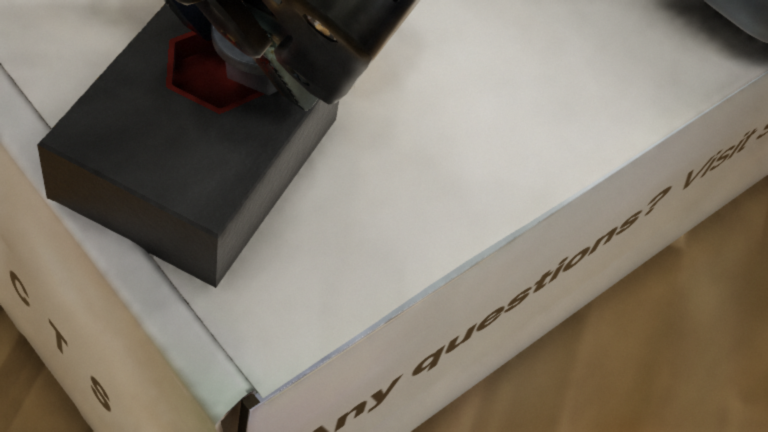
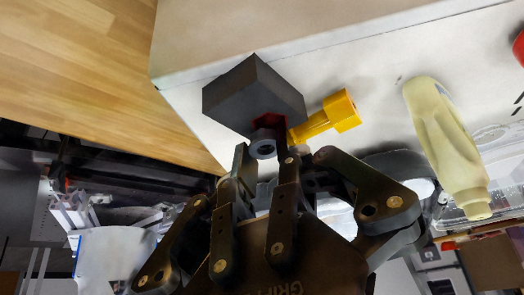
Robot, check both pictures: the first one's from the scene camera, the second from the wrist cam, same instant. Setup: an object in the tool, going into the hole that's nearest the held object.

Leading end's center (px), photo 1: (268, 60)
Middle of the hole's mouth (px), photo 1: (221, 65)
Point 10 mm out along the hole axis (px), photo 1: (222, 36)
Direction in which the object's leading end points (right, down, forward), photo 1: [-0.02, 0.56, 0.83]
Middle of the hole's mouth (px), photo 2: (269, 123)
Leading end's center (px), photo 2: (263, 136)
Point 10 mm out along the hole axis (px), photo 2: (271, 136)
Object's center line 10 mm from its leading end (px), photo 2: (265, 147)
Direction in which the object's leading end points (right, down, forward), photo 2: [-0.16, -0.80, 0.57]
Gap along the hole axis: 4.0 mm
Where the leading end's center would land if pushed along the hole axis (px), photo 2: (262, 131)
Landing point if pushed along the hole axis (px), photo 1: (267, 71)
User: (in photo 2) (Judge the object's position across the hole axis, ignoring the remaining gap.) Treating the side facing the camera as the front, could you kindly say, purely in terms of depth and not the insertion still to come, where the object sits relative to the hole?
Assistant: Behind it
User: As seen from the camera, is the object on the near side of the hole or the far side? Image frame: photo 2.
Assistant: far
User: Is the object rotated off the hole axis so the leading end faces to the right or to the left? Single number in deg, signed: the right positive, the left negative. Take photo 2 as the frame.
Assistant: -4
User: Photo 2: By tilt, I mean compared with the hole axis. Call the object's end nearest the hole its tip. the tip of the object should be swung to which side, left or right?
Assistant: right
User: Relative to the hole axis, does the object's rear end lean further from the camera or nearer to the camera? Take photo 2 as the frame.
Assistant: Nearer
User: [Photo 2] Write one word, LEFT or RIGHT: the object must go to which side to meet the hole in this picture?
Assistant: RIGHT
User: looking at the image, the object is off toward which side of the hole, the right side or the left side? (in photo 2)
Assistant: the left side
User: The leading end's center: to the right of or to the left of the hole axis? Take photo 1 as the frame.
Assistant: Right
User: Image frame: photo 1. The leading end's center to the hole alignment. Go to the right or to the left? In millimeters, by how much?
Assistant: 10.6 mm left
